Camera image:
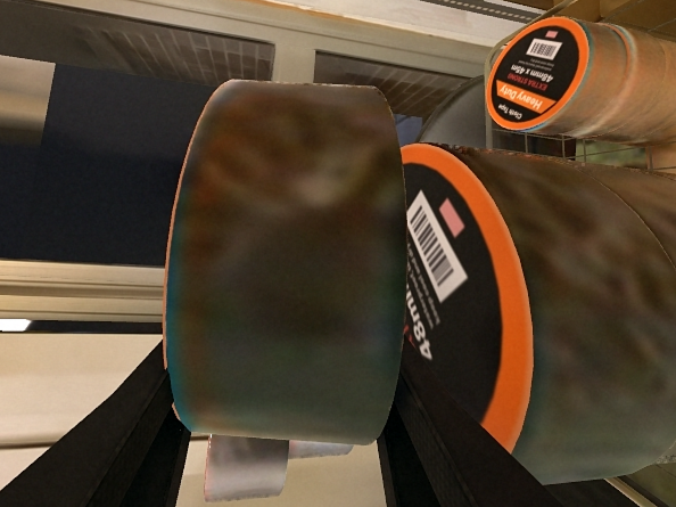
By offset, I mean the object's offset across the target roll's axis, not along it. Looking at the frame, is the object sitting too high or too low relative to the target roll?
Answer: Too high
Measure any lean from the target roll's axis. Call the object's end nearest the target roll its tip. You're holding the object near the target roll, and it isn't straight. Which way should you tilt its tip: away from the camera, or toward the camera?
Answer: away
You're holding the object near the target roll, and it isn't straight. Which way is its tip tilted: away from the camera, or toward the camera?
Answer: toward
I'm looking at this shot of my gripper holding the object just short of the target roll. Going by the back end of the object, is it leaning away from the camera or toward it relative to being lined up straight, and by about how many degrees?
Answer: Away from the camera, 11°
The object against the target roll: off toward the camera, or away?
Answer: toward the camera
